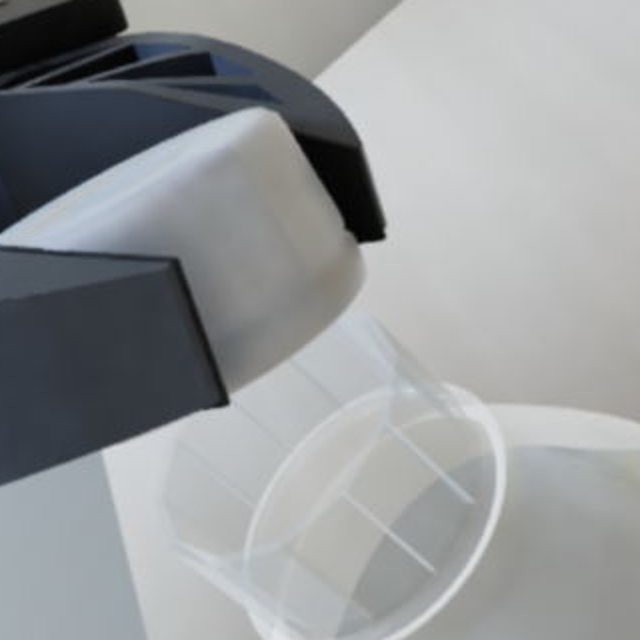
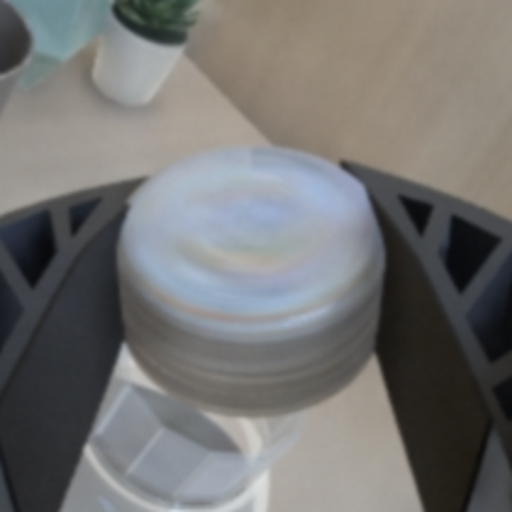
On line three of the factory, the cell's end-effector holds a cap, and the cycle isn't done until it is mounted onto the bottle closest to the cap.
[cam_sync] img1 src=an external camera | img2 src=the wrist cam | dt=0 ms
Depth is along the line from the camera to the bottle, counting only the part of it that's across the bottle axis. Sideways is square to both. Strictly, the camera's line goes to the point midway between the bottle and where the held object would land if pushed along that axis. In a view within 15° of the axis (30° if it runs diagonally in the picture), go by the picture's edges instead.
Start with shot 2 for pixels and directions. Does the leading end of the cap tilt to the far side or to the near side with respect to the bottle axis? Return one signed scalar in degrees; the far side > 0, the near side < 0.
+13
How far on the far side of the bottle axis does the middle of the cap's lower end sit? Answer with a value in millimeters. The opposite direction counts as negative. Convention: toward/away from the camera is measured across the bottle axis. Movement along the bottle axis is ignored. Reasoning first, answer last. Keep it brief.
Shot 2: leading end at [251, 314], bottle at [217, 373]
Shot 1: leading end at [201, 353], bottle at [269, 430]
Let g be the gap along the axis, d the offset away from shot 2's camera, and s the offset to the right in shot 2
s ≈ -1.3 mm
In shot 2 it looks 11.0 mm out along the axis: 0.68 g + 0.73 d + 0.01 s = 11.0
In shot 1 it looks 11.1 mm out along the axis: 0.82 g - 0.57 d - 0.06 s = 11.1
Solving: g = 14.5 mm, d = 1.6 mm
So: +1.6
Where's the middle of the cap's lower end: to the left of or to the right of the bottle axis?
Left
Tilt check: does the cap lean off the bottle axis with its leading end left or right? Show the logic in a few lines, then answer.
Leading end at [251, 314]
20 mm back along its center line: [251, 224]
If it were straight, that would be at [310, 229]
The difference has a component of 50.8 px left
At about 6.96 px/mm, that's 50.8 / 6.96 = 7.3 mm
Its back end leans asin(7.3 / 20) = 21° that way, so its leading end points right
So: Right
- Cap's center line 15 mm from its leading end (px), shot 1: [137, 233]
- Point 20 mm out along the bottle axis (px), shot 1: [154, 329]
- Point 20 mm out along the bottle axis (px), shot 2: [269, 302]
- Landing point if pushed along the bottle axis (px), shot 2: [215, 363]
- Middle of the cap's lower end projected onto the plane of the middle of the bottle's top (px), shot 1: [283, 425]
